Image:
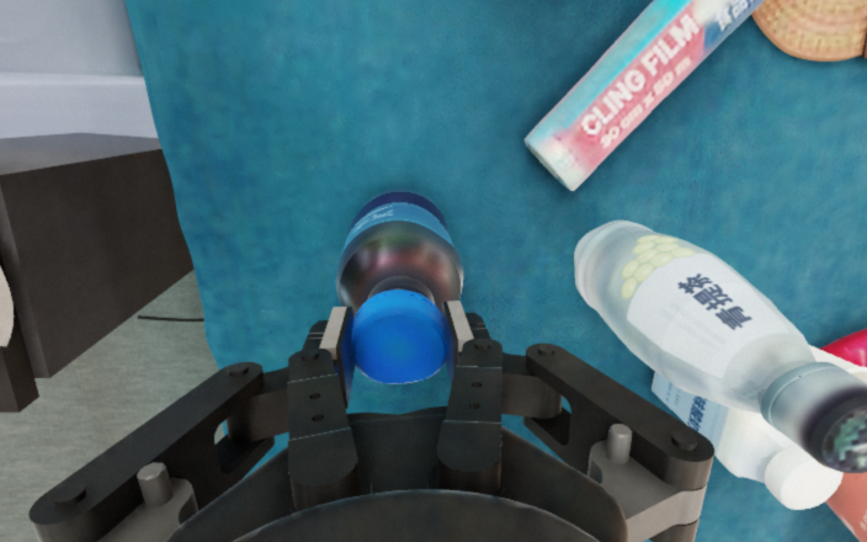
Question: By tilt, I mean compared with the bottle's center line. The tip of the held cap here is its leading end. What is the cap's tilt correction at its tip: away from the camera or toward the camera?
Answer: The tip needs 7° away from the camera.
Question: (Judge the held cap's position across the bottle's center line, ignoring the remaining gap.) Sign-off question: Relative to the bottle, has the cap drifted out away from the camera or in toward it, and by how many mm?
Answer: In toward the camera, 1.9 mm
